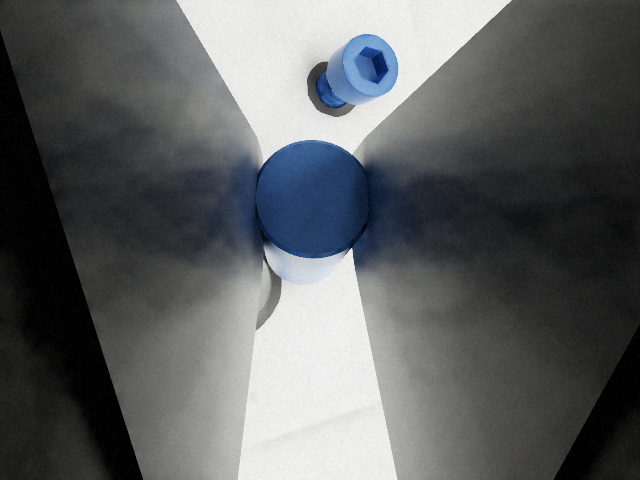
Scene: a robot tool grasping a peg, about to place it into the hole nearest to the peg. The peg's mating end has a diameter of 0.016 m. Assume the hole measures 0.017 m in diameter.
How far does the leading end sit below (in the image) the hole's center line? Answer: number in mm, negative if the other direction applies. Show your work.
Leading end at [303, 246], hole at [232, 284]
Gap along the axis ≈ 5.6 mm
Pushed straight in, it lands at [293, 247]
Its miss has a component of 35.6 px toward the top of the picture
Scale that way ≈ 4.73 px/mm
Offset = 35.6 / 4.73 = 7.5 mm
Answer: -7.5

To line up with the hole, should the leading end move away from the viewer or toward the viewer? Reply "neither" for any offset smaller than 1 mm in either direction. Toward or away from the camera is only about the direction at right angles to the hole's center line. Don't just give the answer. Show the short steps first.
Leading end at [303, 246], hole at [232, 284]
Gap along the axis ≈ 5.6 mm
Pushed straight in, it lands at [293, 247]
Its miss has a component of 61.6 px away from the viewer
Scale that way ≈ 4.5 px/mm
Offset = 61.6 / 4.5 = 13.7 mm
Answer: Toward

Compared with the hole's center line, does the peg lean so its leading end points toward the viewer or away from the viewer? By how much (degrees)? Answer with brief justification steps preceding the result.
Leading end at [303, 246]
30 mm back along its center line: [308, 223]
If it were straight, that would be at [370, 241]
The difference has a component of 56.9 px toward the viewer
At about 5.52 px/mm, that's 56.9 / 5.52 = 10.3 mm
Its rear end leans asin(10.3 / 30) = 20° that way, so its leading end points away from the viewer
Answer: 20 deg away

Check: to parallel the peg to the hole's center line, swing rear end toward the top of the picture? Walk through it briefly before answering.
Leading end at [303, 246]
30 mm back along its center line: [308, 223]
If it were straight, that would be at [370, 241]
The difference has a component of 18.1 px toward the top of the picture
At about 6.09 px/mm, that's 18.1 / 6.09 = 3.0 mm
Its rear end leans asin(3.0 / 30) = 6° that way, so its leading end points toward the bottom of the picture
Answer: No

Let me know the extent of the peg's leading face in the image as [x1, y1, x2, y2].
[264, 209, 341, 285]

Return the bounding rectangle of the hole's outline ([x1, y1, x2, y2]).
[191, 243, 271, 326]

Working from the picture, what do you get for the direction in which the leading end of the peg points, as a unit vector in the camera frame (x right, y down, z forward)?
[-0.05, 0.14, 0.99]

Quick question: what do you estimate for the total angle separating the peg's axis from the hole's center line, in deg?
21

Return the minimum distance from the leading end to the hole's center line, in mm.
15.6
